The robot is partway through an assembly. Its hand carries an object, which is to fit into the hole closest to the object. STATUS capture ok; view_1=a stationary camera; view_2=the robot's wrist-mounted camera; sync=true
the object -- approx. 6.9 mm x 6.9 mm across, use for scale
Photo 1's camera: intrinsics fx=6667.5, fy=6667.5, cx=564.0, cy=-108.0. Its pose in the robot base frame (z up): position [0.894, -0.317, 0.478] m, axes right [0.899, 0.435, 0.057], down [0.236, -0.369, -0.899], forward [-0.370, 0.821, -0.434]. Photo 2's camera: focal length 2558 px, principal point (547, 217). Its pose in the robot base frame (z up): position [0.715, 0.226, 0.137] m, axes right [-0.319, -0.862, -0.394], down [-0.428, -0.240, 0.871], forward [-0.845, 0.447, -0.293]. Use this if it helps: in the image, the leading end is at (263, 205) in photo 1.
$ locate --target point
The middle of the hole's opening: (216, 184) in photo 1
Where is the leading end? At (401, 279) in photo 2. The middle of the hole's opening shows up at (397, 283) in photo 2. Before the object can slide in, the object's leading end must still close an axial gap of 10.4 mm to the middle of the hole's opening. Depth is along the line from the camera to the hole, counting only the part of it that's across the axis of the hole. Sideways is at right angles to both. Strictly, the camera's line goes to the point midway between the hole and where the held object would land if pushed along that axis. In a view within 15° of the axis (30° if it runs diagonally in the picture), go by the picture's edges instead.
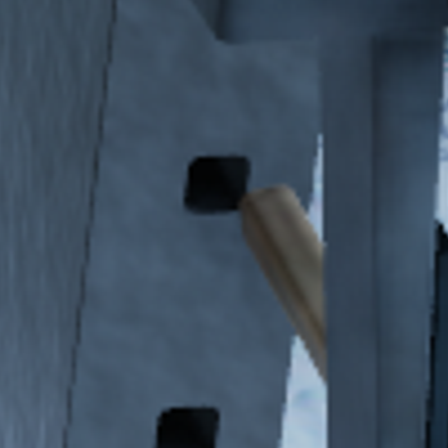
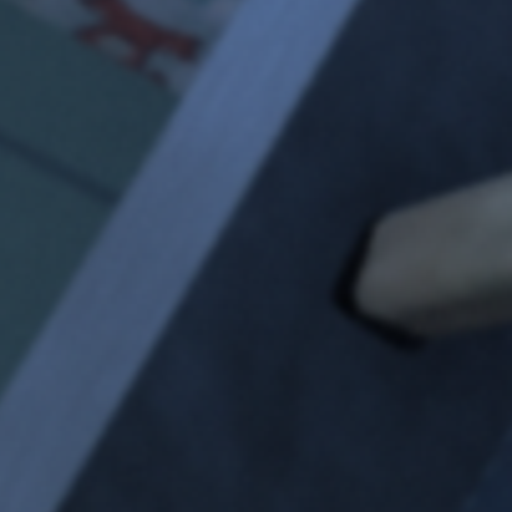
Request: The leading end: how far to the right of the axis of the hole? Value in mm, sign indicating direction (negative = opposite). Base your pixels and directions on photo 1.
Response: 3.5
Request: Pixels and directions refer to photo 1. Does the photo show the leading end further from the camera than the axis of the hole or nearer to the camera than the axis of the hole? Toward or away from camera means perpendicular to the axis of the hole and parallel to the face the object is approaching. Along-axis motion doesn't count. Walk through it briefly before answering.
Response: Photo 1: leading end at (263, 205), hole at (216, 184)
Photo 2: leading end at (401, 279), hole at (397, 283)
Let g be the gap along the axis, d the offset away from photo 1's camera, and s the offset to the right in photo 1
s ≈ 3.5 mm
In photo 1 it looks 5.0 mm out along the axis: 0.54 g + 0.84 d = 5.0
In photo 2 it looks -0.2 mm across the axis (down is positive): -0.96 d - 0.27 s = -0.2
Solving: g = 10.5 mm, d = -0.8 mm
Answer: nearer
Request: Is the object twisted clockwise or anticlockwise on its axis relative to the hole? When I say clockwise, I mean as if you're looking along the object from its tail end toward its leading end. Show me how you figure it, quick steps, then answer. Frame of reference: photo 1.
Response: Across its leading end, its midline runs from (237, 210) to (288, 199)
Matched to the hole, that would run from (237, 205) to (288, 204)
So it's rolled about 12° anticlockwise
Answer: anticlockwise
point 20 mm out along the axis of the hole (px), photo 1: (263, 263)
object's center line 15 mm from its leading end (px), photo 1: (296, 264)
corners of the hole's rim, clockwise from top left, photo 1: (189, 156), (251, 154), (244, 212), (182, 214)
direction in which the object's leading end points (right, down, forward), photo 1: [-0.30, -0.43, 0.85]
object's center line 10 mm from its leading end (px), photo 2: (459, 263)
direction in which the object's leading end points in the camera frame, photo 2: [-0.41, 0.12, 0.91]
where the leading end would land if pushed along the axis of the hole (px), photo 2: (350, 296)
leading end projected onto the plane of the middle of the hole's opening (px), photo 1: (238, 164)
